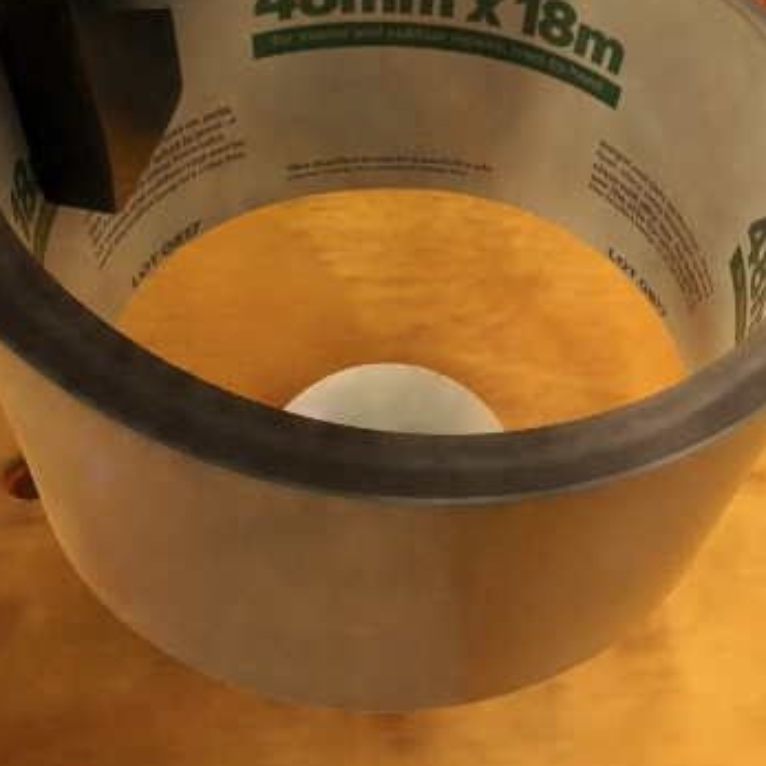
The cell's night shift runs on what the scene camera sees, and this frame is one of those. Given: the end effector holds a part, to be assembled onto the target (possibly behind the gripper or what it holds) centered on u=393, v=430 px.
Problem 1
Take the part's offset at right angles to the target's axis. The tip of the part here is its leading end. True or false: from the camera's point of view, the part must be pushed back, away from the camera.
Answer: False

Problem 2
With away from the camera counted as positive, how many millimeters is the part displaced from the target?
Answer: 4.7 mm

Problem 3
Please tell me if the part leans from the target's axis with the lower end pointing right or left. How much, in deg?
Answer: left, 0.5 degrees

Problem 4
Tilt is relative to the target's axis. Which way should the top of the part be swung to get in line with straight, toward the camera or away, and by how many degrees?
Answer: Toward the camera, 2.1°

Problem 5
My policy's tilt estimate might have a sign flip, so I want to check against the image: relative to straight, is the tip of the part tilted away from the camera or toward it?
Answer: The tip is tilted toward the camera.

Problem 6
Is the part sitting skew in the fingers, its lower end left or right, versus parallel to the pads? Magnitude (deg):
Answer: left, 0.4 degrees

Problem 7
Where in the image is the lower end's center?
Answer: [412, 391]

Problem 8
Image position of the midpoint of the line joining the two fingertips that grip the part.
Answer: [41, 135]

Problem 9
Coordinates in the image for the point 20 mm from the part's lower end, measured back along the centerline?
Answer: [423, 295]

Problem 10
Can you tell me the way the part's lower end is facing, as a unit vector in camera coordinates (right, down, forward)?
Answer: [-0.20, 0.56, 0.80]

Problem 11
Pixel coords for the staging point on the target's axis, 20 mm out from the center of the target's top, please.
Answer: [399, 343]

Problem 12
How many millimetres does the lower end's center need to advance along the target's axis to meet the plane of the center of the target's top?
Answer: 2.6 mm

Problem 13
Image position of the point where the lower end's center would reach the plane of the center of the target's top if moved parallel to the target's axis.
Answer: [411, 401]

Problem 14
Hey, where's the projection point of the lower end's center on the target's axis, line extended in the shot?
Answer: [393, 419]

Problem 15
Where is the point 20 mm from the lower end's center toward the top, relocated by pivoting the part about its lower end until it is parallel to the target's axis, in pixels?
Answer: [421, 300]
